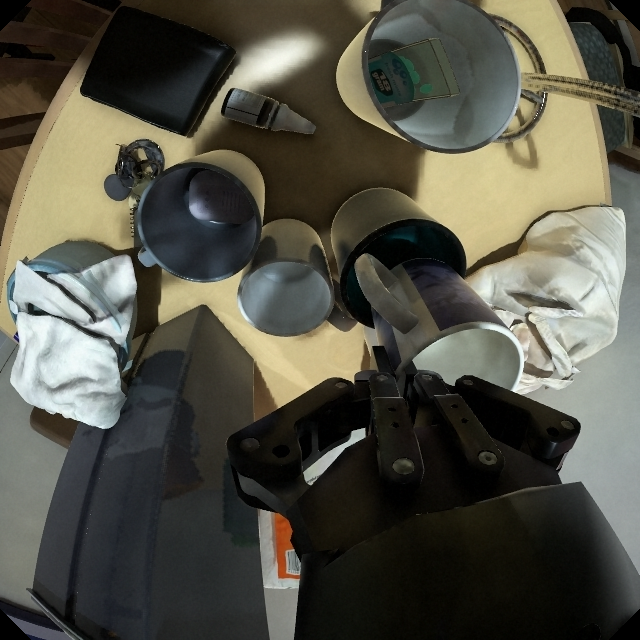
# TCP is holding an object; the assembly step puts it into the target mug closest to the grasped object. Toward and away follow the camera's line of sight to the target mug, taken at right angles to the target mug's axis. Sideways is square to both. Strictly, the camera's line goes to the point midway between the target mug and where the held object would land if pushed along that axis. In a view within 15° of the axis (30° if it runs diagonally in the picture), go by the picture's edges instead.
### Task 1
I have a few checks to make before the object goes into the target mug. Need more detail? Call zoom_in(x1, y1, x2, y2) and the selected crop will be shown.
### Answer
zoom_in(300, 110, 630, 440)
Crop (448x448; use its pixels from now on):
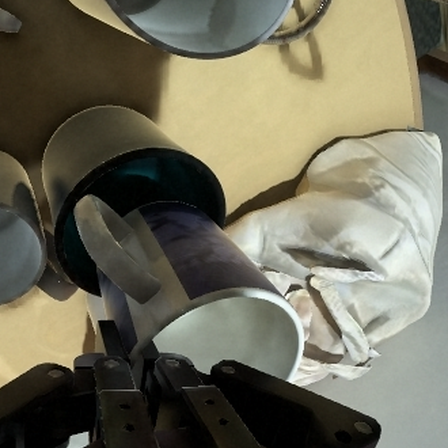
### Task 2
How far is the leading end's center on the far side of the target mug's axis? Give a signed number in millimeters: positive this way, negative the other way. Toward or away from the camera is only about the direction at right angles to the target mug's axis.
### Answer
15.4
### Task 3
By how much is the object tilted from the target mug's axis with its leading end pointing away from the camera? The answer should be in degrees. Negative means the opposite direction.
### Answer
13
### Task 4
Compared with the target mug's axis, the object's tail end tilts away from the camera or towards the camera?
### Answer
towards
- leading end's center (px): [161, 263]
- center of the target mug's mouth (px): [145, 235]
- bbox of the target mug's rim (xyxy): [63, 158, 219, 296]
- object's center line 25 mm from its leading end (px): [173, 285]
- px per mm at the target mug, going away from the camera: 1.4
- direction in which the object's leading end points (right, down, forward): [0.03, -0.51, 0.86]
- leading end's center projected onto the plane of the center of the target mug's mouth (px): [155, 252]
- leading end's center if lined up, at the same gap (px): [151, 245]
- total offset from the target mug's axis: 15.4 mm
